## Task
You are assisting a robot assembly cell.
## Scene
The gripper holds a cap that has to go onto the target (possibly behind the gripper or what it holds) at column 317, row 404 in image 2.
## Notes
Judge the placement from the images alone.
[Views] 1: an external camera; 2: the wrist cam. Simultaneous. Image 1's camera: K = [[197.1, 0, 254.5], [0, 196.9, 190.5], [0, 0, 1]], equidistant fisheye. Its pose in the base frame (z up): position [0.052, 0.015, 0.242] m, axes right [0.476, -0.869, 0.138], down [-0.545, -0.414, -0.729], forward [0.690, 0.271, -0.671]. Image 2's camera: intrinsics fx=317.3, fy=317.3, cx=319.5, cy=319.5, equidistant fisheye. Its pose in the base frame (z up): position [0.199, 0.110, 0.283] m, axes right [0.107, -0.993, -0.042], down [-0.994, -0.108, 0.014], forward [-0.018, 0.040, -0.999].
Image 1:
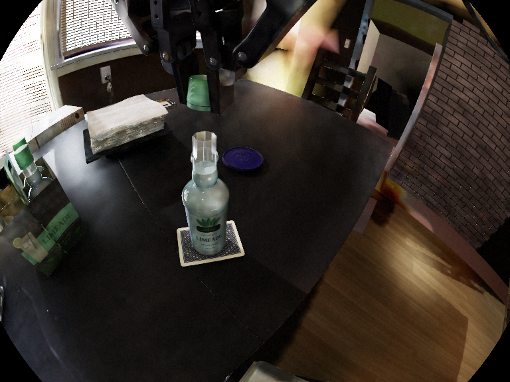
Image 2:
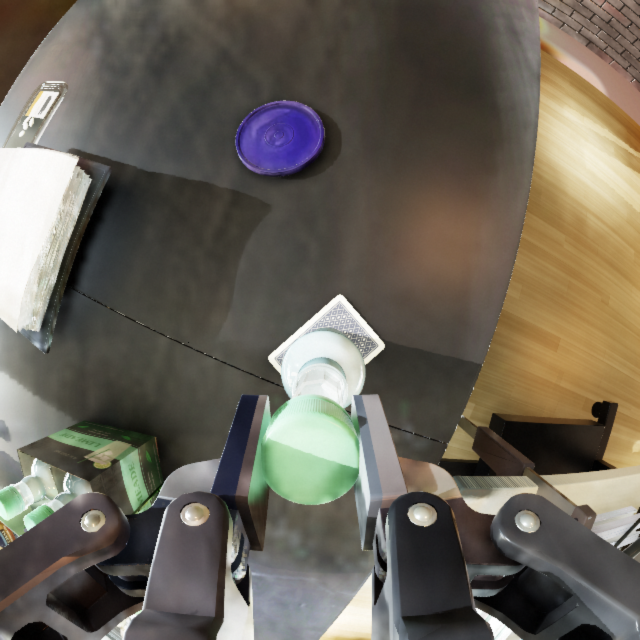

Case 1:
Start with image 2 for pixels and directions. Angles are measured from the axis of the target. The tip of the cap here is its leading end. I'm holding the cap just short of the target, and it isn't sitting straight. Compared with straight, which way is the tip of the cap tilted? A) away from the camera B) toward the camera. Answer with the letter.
A
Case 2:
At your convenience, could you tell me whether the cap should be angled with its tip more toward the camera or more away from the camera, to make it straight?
Toward
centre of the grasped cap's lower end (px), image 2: (311, 433)
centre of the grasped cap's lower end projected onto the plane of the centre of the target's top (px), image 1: (202, 136)
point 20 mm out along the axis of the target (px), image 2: (314, 421)
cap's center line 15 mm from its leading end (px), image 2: (310, 451)
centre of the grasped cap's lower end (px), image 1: (203, 105)
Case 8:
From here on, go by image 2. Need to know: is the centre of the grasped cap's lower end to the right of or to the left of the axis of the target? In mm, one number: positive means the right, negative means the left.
-0.3
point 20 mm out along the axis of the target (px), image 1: (204, 114)
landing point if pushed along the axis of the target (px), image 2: (316, 407)
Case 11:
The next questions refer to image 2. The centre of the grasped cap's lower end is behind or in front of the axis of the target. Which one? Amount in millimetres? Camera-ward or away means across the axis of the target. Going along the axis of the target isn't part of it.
1.6 mm behind
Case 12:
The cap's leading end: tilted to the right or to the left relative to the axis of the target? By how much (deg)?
3 degrees left
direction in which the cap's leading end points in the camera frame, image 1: [-0.21, 0.73, 0.65]
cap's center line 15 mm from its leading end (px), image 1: (205, 87)
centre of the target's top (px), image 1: (204, 136)
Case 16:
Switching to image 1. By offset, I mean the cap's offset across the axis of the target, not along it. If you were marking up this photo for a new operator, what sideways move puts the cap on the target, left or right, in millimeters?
Right, 1.3 mm
